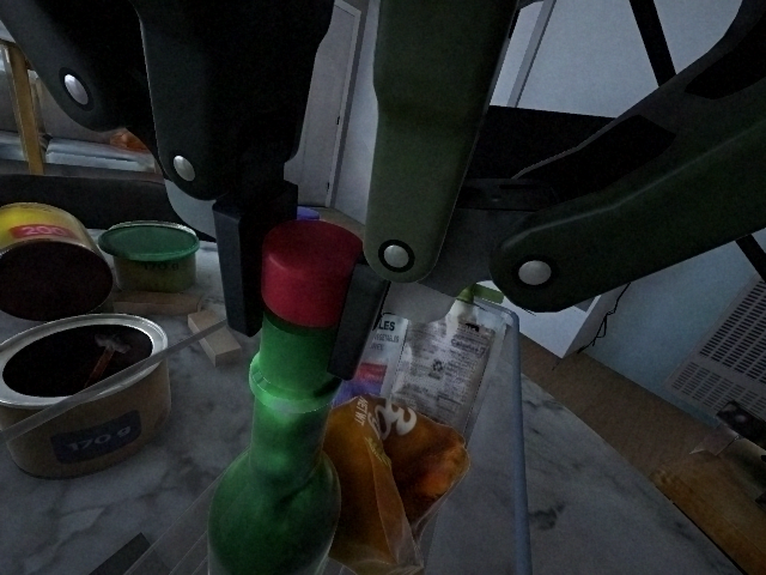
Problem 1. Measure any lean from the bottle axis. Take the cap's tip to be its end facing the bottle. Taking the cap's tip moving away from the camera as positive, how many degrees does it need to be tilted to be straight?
-14.0°
